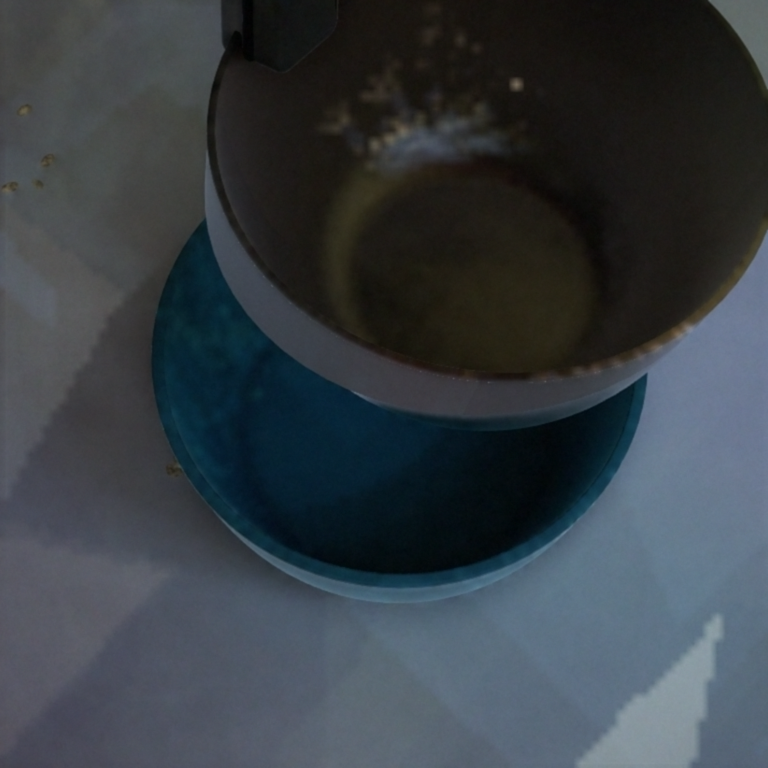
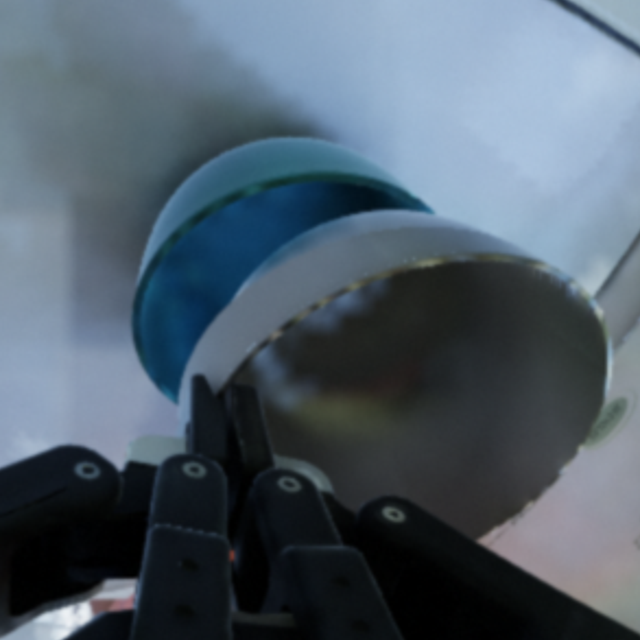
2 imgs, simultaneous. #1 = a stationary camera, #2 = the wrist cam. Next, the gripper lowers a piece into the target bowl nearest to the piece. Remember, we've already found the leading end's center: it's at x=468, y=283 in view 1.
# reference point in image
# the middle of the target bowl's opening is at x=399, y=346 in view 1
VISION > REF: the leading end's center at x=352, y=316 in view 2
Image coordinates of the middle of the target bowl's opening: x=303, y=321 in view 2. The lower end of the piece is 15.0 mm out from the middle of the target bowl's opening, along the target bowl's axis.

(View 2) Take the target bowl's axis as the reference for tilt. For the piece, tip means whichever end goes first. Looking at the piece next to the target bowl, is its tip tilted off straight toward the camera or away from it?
Its tip is tilted off away from the camera.
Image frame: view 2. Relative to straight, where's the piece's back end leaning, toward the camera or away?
It's leaning toward the camera.
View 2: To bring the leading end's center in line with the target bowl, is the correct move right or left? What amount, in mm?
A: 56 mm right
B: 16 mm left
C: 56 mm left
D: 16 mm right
B
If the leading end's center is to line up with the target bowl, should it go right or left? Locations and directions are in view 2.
left
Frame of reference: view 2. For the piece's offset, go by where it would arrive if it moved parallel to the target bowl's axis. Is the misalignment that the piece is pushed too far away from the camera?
No
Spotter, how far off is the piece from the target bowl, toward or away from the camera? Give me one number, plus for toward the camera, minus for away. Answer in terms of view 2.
+9 mm
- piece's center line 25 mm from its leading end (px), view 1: x=478, y=223
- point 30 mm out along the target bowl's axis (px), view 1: x=400, y=291
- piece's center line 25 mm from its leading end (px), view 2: x=377, y=364
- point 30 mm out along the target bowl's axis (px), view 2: x=323, y=383
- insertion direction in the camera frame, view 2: [-0.25, -0.49, 0.84]
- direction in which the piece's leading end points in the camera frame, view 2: [-0.27, -0.39, 0.88]
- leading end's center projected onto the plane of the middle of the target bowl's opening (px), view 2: x=341, y=287
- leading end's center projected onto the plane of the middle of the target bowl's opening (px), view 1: x=466, y=310
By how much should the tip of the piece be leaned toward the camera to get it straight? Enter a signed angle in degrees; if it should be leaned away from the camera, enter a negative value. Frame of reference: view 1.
-5.5°
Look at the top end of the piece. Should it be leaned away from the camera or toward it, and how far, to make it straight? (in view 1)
Toward the camera, 5.5 degrees
